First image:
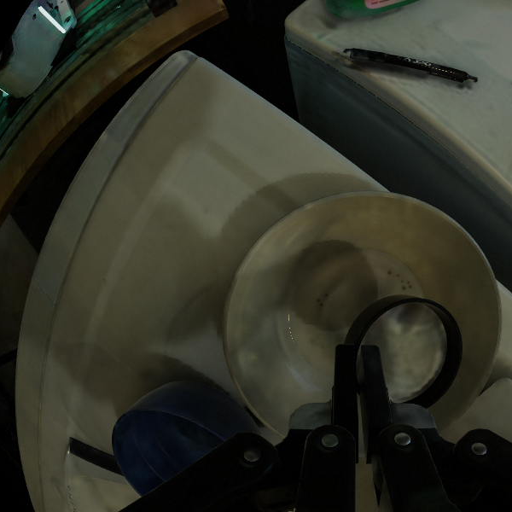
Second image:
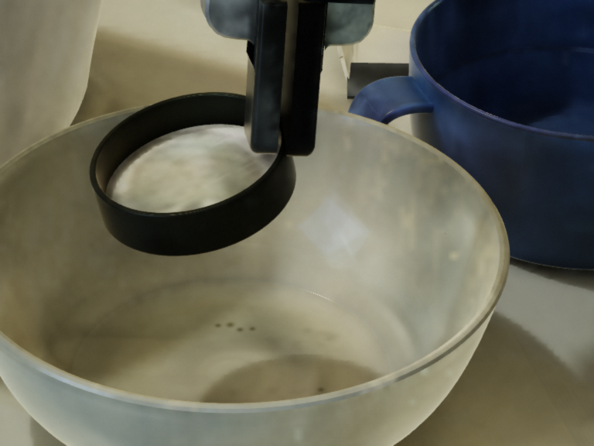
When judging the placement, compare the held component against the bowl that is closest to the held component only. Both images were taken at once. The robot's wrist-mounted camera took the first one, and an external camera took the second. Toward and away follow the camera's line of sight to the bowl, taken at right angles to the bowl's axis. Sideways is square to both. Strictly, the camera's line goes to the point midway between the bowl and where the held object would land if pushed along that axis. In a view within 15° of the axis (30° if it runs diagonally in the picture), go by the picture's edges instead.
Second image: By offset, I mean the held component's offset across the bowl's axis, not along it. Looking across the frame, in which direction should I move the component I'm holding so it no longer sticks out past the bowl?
To the right.
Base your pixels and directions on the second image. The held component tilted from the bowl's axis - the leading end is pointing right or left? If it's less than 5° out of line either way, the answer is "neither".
right
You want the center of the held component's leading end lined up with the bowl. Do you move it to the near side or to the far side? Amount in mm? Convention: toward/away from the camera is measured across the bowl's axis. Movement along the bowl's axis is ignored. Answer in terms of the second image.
far side, 2 mm
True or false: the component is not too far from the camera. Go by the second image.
True
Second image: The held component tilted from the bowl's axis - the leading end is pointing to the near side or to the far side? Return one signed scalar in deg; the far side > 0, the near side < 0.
5
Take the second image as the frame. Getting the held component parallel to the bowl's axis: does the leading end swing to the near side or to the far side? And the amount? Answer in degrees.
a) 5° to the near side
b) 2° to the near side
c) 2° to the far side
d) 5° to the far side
a
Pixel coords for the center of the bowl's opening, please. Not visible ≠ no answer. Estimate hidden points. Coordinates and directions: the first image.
(372, 345)
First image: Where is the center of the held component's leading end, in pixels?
(397, 351)
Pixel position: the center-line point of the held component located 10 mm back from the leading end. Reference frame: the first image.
(409, 358)
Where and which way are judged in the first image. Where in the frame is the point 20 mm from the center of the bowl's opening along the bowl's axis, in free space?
(381, 362)
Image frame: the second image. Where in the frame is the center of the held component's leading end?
(198, 192)
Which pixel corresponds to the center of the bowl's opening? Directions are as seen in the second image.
(232, 233)
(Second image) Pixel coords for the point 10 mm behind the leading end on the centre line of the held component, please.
(190, 161)
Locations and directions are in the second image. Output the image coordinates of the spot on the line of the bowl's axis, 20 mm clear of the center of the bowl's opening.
(232, 166)
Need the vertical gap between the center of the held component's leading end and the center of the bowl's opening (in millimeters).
14 mm
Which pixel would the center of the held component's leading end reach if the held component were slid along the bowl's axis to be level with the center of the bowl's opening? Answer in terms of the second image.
(199, 239)
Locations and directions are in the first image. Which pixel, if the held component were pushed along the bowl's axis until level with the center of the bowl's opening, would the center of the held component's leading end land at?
(390, 340)
